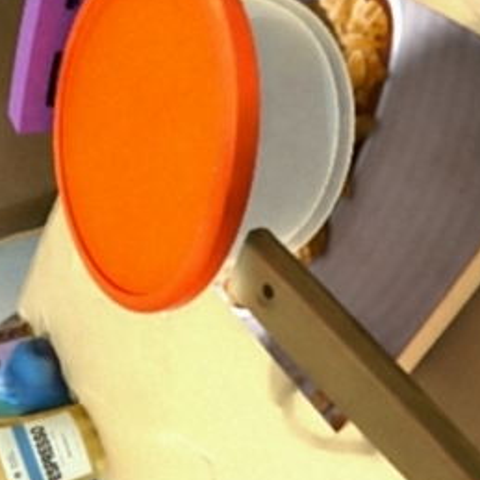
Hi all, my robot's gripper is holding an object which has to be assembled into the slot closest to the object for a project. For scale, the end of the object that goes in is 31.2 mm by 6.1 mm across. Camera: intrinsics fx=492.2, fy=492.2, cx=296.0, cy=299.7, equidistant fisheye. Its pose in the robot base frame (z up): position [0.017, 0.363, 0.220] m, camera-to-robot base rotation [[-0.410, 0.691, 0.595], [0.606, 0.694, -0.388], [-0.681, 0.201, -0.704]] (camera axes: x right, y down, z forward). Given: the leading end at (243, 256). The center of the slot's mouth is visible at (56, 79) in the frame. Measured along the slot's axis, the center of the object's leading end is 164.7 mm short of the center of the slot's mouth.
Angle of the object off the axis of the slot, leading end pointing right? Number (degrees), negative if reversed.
-1
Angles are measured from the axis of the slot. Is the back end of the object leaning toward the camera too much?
No
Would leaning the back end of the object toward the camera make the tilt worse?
No
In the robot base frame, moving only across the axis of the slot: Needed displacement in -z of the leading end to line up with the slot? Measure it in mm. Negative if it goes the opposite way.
-14.8
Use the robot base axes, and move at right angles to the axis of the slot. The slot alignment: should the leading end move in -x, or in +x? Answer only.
+x
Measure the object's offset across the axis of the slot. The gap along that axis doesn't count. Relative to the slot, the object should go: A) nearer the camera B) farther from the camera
A
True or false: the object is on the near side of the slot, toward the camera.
False
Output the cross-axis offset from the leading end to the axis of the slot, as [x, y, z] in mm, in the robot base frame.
[7.5, 0.0, 14.8]
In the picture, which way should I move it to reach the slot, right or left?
left
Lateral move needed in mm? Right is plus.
-15.7 mm
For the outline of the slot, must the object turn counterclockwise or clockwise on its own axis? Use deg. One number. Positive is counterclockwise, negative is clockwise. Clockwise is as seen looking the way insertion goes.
-3
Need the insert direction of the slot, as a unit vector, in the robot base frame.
[0.00, -1.00, 0.00]
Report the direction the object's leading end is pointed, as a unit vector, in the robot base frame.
[0.00, -1.00, 0.04]
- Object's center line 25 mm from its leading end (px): (287, 305)
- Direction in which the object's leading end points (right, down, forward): [-0.63, -0.69, 0.36]
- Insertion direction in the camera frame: [-0.61, -0.69, 0.39]
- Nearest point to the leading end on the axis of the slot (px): (203, 279)
